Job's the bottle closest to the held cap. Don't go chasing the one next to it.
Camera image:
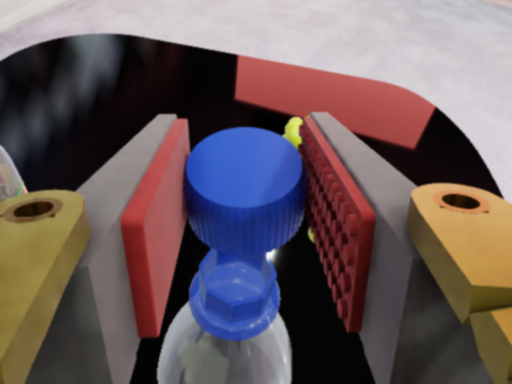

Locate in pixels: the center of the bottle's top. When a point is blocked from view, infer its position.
(238, 269)
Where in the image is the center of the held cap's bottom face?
(245, 207)
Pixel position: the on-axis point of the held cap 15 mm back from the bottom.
(244, 166)
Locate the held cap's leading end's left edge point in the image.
(188, 204)
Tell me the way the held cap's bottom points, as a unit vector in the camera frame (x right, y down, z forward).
[0.00, 0.68, 0.74]
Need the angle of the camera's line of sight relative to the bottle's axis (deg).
31.5°
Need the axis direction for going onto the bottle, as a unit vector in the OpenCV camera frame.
[-0.10, 0.67, 0.74]
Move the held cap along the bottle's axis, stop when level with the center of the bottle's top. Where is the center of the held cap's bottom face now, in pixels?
(237, 270)
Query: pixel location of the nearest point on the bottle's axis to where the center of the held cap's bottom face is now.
(246, 207)
